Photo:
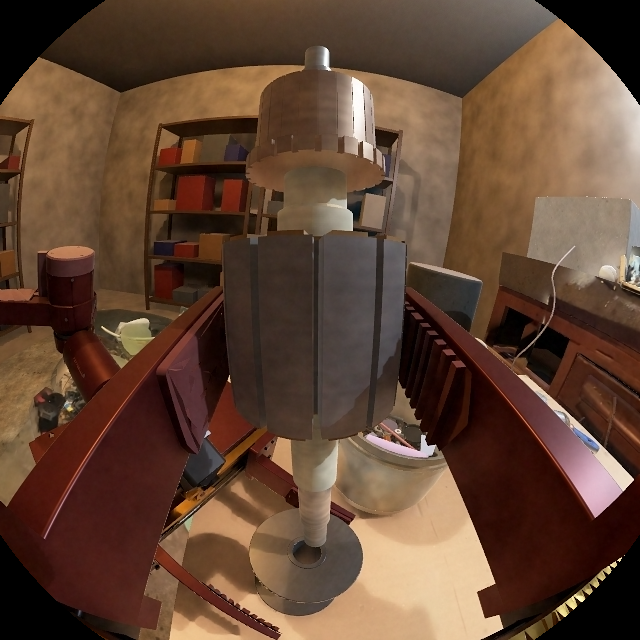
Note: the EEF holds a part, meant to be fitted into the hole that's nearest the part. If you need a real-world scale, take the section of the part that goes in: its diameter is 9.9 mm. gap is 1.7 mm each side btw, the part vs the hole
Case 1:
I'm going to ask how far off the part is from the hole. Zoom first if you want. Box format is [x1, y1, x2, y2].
[260, 470, 360, 570]
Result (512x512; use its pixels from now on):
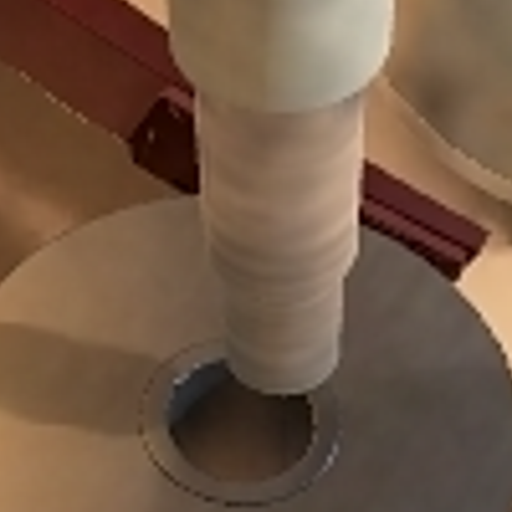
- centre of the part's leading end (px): (282, 355)
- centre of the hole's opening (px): (241, 419)
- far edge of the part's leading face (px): (296, 314)
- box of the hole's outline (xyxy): [167, 359, 314, 481]
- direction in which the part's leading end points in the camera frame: [-0.01, 0.98, 0.21]
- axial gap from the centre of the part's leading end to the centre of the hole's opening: 12.7 mm
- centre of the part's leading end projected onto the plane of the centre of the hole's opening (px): (265, 401)
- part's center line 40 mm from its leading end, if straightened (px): (355, 138)

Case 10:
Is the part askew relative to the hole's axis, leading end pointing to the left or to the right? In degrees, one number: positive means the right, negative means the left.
+9

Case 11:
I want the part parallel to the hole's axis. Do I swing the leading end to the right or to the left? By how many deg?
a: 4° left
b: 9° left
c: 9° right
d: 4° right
b

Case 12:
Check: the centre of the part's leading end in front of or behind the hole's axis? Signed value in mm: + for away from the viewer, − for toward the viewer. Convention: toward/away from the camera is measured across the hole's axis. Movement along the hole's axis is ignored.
+2.7

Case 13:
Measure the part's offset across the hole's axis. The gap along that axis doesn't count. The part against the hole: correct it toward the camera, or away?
toward the camera

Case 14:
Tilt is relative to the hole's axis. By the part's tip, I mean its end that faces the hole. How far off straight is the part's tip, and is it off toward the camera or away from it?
5°, toward the camera

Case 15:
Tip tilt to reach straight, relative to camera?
5° away from the camera.
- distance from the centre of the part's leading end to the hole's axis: 3.1 mm
